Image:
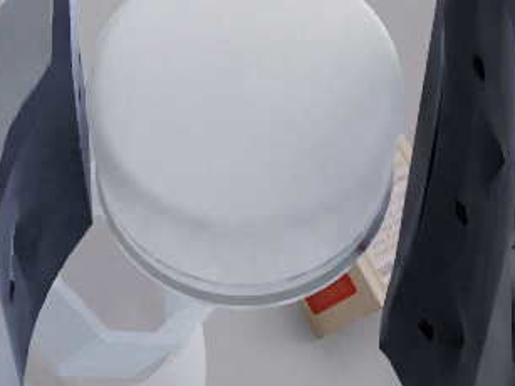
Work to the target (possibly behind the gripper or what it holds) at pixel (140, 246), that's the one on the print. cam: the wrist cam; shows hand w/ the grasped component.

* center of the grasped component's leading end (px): (245, 163)
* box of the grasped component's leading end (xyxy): [96, 34, 392, 309]
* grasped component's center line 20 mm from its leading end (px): (242, 81)
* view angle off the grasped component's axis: 22.9 degrees
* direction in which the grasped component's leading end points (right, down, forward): [0.00, 0.51, 0.86]
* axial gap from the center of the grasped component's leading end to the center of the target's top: 30 mm
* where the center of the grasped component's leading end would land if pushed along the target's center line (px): (142, 247)
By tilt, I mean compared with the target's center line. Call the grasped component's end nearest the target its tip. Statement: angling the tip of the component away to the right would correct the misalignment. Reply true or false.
false
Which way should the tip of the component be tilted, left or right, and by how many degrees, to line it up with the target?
Left, 26.1 degrees
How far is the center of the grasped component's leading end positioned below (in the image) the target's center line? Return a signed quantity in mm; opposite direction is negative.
0
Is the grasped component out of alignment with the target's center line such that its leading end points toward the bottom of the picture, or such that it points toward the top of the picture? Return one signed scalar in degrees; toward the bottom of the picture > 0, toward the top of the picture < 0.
0.0
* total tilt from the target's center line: 26.1 degrees
